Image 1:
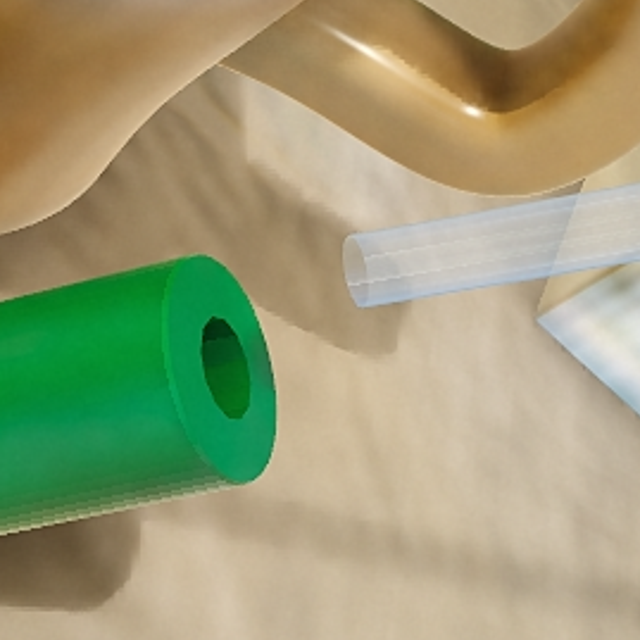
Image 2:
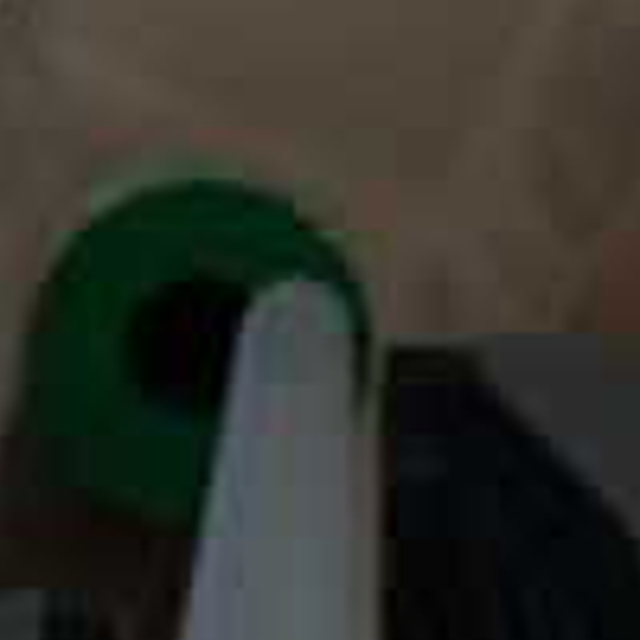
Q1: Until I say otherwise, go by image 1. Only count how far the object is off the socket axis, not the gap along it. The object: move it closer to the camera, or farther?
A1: Farther
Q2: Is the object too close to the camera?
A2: Yes.
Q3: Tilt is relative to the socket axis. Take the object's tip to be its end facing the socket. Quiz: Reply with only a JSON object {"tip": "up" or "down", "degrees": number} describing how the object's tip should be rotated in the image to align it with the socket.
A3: {"tip": "down", "degrees": 3}
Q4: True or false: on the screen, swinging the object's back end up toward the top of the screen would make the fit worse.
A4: False
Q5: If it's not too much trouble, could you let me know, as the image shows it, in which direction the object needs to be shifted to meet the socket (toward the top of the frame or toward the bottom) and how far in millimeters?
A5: Toward the bottom of the frame, 7.1 mm
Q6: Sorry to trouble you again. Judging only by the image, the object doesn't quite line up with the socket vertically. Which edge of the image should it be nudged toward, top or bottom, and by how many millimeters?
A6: Bottom, 7.1 mm
